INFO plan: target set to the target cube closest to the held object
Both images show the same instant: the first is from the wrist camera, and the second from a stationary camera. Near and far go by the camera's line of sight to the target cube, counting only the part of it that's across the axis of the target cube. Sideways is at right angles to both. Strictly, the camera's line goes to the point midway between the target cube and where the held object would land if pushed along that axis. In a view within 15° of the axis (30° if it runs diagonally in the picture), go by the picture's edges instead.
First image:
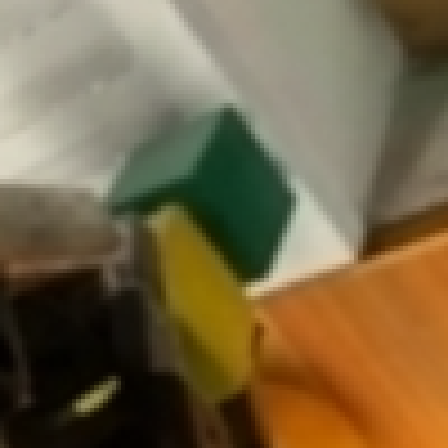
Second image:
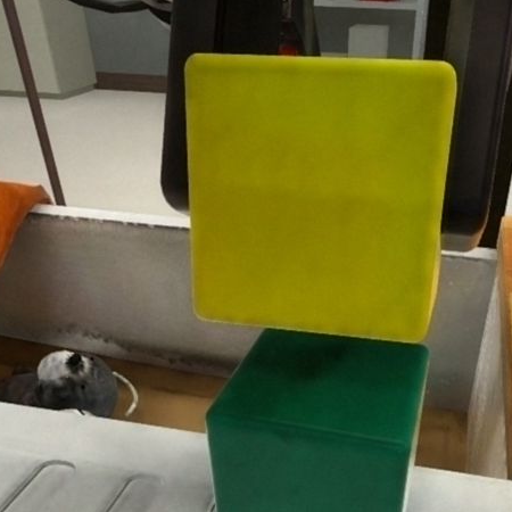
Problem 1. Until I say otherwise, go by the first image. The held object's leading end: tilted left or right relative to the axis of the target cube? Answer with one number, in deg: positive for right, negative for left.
-7.0
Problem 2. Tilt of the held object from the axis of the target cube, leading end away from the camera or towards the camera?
away
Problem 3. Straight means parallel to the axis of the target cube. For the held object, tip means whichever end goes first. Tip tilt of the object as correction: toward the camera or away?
As correction, the tip should be tilted 13.4° toward the camera.
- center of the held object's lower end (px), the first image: (160, 285)
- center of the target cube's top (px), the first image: (177, 251)
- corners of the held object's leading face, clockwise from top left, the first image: (59, 264), (178, 198), (260, 305), (143, 363)
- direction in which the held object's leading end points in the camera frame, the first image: [0.08, -0.52, 0.85]
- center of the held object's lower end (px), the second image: (328, 310)
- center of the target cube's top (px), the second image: (327, 373)
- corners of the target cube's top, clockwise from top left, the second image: (266, 317), (433, 341), (410, 449), (199, 413)
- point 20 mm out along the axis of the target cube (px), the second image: (331, 247)
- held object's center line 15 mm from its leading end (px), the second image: (335, 199)
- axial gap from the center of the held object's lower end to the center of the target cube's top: 10.8 mm
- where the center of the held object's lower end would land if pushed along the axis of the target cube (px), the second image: (327, 373)
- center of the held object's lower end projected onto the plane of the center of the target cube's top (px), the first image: (177, 251)
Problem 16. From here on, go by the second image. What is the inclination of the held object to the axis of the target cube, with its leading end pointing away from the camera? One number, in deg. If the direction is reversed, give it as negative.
-15.0
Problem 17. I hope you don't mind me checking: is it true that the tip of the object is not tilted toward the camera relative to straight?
No
